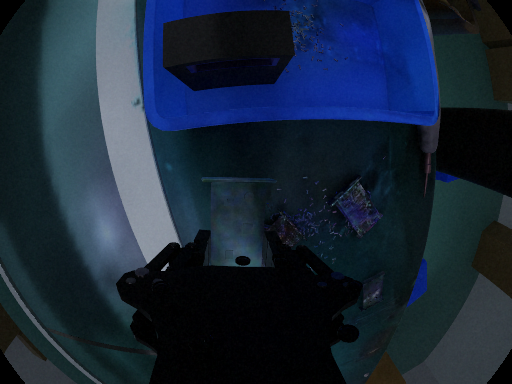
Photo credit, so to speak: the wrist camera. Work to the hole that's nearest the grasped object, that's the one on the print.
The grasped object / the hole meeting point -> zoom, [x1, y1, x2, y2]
[80, 0, 390, 310]
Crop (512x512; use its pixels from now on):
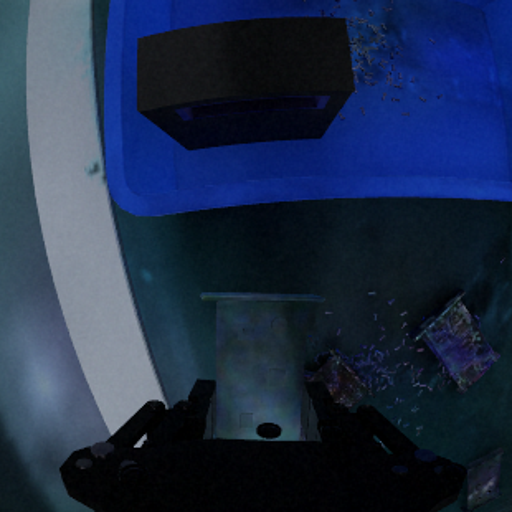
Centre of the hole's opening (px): (252,105)
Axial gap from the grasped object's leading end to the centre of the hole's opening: 69.6 mm
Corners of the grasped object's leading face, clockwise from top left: (200,292), (314,294), (325,297), (202,295)
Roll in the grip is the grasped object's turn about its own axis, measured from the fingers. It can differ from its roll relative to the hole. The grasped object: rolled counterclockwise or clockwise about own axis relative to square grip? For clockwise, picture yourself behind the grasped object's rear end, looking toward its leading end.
Clockwise
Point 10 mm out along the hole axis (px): (254,131)
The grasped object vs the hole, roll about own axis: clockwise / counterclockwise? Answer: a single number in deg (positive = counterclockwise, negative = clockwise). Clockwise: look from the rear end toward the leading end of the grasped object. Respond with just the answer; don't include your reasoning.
-14.2
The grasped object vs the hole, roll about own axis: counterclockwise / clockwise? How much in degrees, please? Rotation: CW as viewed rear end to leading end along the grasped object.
14.2° clockwise
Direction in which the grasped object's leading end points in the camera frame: [0.05, -0.99, -0.16]
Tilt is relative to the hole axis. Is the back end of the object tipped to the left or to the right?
left
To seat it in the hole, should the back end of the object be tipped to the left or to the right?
right
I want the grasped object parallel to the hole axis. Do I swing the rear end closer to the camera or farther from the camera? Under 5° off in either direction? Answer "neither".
Farther
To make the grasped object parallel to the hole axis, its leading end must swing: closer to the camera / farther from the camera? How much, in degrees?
7.0° closer
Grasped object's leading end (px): (262,294)
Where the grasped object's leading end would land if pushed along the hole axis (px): (247,106)
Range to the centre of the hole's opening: 12.9 cm
